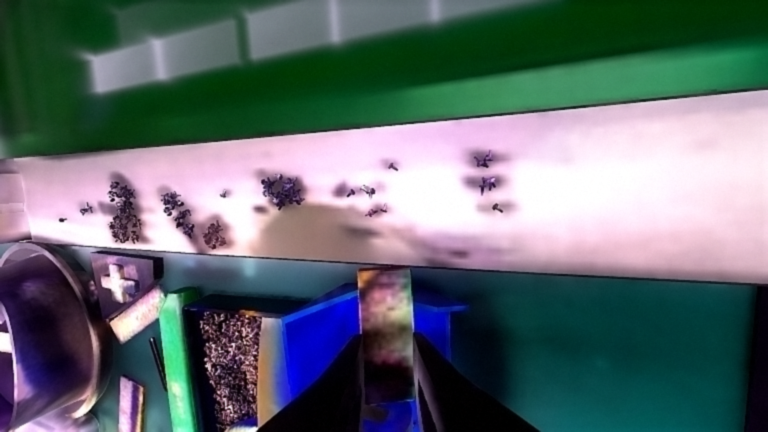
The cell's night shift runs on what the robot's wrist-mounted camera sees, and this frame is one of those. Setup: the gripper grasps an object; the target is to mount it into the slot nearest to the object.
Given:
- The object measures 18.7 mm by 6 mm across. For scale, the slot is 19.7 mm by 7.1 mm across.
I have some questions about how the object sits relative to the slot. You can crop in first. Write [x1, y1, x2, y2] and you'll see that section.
[320, 202, 550, 432]
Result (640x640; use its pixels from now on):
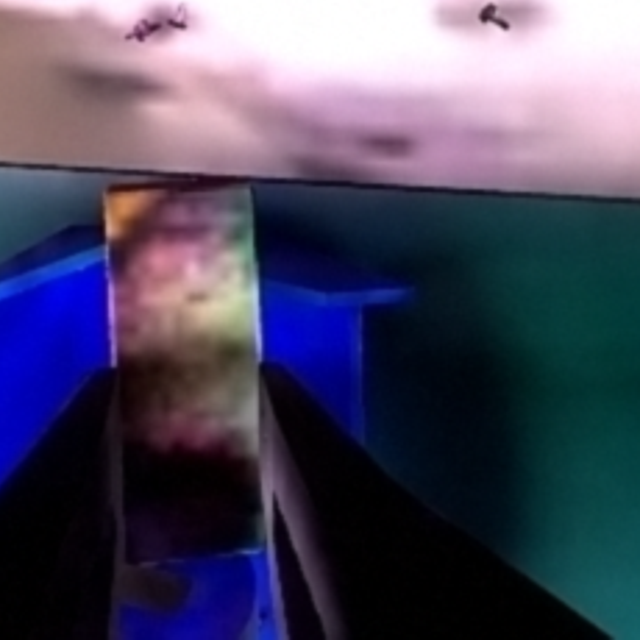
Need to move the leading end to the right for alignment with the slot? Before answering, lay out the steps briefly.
Leading end at [193, 546], slot at [117, 581]
Gap along the axis ≈ 8.3 mm
Pushed straight in, it lands at [194, 605]
Its miss has a component of 76.1 px to the right
Scale that way ≈ 7.55 px/mm
Offset = 76.1 / 7.55 = 10.1 mm
Answer: no
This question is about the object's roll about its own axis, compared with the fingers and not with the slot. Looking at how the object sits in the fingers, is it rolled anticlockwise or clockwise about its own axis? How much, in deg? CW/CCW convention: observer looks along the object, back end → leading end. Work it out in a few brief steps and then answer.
Across its leading end, its midline runs from [121, 554] to [264, 538]
Square in the fingers, that would run from [121, 549] to [265, 543]
So it's rolled about 6° anticlockwise
Answer: 6° anticlockwise
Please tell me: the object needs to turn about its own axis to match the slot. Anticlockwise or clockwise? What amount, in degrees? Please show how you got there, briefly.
Across its leading end, its midline runs from [121, 554] to [264, 538]
Matched to the slot, that would run from [126, 535] to [264, 558]
So it's rolled about 24° anticlockwise
Answer: 24° clockwise
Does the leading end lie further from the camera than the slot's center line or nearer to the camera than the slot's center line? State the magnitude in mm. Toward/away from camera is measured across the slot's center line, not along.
5.0 mm nearer
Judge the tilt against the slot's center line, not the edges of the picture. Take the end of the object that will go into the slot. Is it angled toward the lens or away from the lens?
Toward the lens
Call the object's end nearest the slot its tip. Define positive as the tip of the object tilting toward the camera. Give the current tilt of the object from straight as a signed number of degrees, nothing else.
5
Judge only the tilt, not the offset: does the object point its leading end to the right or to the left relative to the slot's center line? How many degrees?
1° right
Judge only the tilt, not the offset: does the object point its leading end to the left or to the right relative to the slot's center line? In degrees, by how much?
1° right
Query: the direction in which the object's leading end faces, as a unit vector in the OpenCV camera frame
[0.04, 1.00, 0.04]
